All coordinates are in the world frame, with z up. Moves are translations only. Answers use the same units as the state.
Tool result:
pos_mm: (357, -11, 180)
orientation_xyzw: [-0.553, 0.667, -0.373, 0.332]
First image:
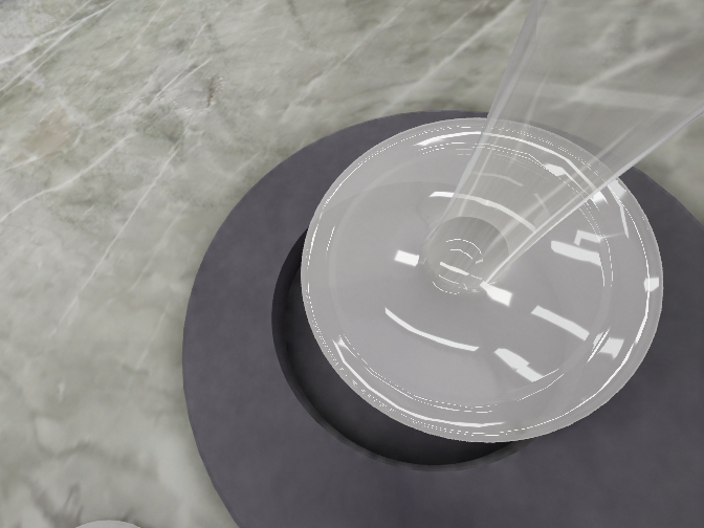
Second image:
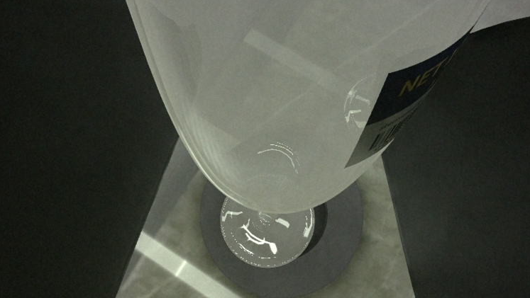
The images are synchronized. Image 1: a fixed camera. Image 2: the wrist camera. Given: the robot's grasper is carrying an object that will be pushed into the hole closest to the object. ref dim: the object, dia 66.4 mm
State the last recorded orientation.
[-0.553, 0.667, -0.373, 0.332]
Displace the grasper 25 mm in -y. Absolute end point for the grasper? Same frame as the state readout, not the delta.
(357, -36, 180)
